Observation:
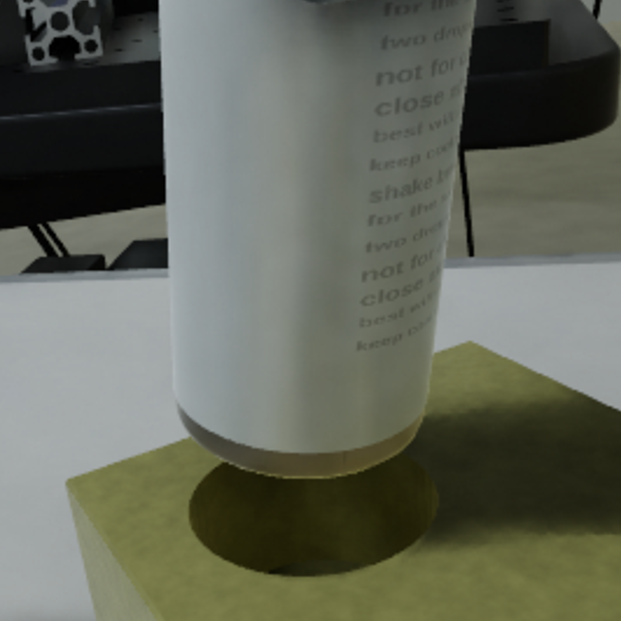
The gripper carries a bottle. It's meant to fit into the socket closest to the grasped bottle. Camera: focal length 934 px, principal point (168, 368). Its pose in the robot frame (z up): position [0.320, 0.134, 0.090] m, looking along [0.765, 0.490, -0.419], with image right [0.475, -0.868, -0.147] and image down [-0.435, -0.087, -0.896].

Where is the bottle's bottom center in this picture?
(297, 414)

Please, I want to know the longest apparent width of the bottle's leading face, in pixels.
243

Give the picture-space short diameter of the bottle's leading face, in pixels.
131

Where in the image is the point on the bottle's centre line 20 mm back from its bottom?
(304, 220)

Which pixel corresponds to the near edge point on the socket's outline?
(318, 576)

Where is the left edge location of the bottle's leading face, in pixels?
(177, 413)

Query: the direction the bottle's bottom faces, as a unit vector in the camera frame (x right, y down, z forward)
[0.04, 0.87, 0.50]

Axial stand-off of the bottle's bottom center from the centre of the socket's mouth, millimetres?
10 mm

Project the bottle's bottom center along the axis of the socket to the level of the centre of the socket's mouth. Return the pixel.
(305, 496)

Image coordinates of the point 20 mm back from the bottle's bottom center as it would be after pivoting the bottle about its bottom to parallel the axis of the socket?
(277, 216)

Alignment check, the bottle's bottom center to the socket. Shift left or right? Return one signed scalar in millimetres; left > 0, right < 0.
0

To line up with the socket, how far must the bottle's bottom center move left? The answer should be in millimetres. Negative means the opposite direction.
0

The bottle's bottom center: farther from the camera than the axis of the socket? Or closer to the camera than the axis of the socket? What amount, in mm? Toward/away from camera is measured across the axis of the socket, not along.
0 mm

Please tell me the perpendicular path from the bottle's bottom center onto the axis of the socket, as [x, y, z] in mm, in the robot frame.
[-0.1, -0.5, 0.0]

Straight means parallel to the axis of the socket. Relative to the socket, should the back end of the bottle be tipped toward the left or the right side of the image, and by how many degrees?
Toward the left side, 7 degrees

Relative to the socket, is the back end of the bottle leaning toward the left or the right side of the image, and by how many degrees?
Toward the right side, 7 degrees

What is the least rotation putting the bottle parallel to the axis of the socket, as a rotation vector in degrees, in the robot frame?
[-8, 1, 0]

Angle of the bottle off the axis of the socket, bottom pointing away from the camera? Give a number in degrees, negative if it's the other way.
4

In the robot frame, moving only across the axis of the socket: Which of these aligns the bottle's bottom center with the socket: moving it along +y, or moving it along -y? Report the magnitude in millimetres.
1 mm -y

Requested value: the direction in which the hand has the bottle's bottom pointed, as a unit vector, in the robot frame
[0.02, 0.14, -0.99]
